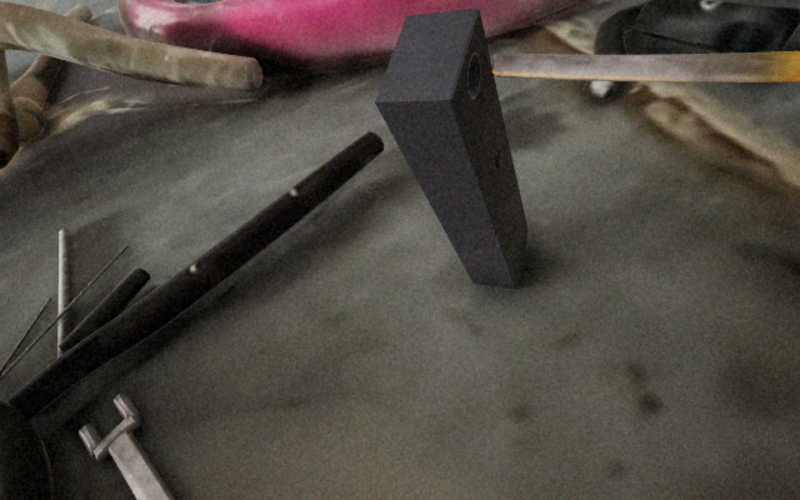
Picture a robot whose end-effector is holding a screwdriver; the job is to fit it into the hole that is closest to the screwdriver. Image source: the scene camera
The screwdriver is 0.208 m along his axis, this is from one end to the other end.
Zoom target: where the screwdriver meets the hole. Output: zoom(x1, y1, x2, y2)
zoom(420, 0, 610, 190)
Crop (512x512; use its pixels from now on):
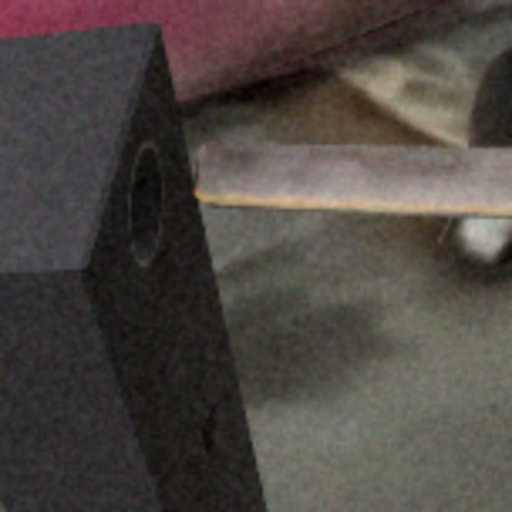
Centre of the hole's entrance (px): (146, 204)
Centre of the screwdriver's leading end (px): (194, 173)
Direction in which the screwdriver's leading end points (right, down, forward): [-0.96, -0.13, 0.24]
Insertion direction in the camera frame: [-0.90, -0.11, 0.42]
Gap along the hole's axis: 3.8 mm
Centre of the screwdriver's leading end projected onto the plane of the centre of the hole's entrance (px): (146, 176)
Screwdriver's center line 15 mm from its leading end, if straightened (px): (401, 161)
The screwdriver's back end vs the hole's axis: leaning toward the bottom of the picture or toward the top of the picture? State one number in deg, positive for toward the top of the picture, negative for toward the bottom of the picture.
-5
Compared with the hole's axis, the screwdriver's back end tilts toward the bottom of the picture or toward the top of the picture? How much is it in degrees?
Down, 5°
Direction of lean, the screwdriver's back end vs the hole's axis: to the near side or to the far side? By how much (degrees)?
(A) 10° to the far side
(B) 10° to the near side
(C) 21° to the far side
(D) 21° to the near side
A
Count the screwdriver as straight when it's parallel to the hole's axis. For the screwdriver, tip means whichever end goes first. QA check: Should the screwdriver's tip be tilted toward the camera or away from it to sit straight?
The tip should be tilted 10° away from the camera.
